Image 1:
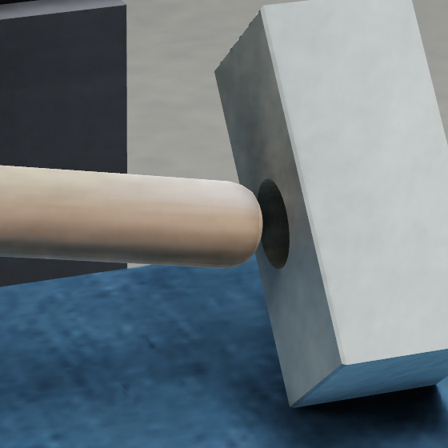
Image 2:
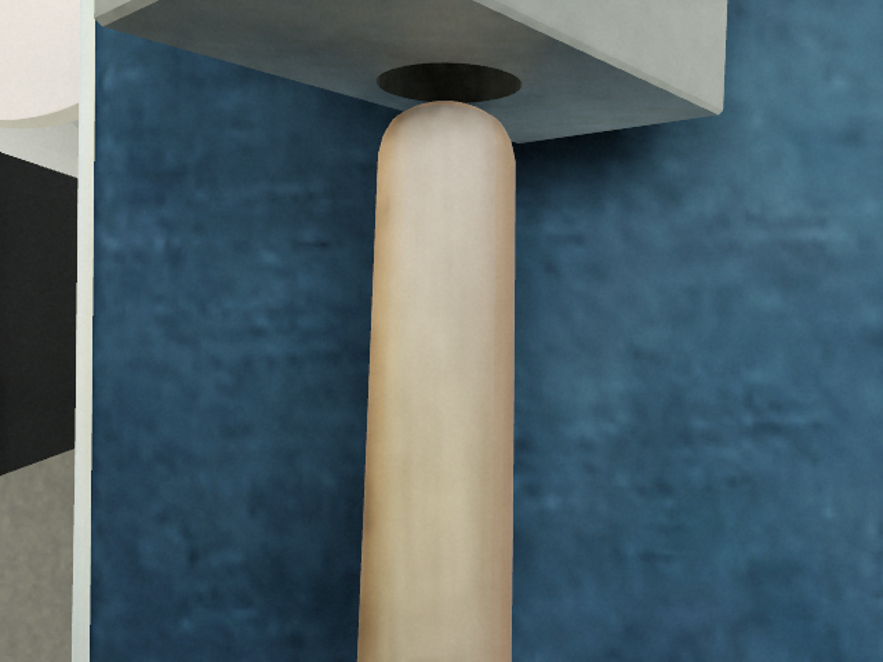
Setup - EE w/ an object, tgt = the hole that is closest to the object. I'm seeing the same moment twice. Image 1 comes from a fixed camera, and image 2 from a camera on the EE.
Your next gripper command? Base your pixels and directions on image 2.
Tilt the object's tail end 11° to the far side, pivoting on its leading end. Then slide it straight in.
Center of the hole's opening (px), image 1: (273, 224)
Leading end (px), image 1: (253, 226)
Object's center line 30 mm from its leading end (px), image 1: (86, 217)
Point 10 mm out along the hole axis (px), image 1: (217, 231)
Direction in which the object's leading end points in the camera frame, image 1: [0.91, 0.07, 0.41]
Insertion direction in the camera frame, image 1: [0.93, -0.12, 0.34]
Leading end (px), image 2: (447, 117)
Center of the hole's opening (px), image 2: (448, 84)
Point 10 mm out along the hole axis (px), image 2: (446, 177)
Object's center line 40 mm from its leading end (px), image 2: (431, 492)
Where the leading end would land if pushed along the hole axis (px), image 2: (448, 84)
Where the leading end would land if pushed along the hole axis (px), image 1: (272, 223)
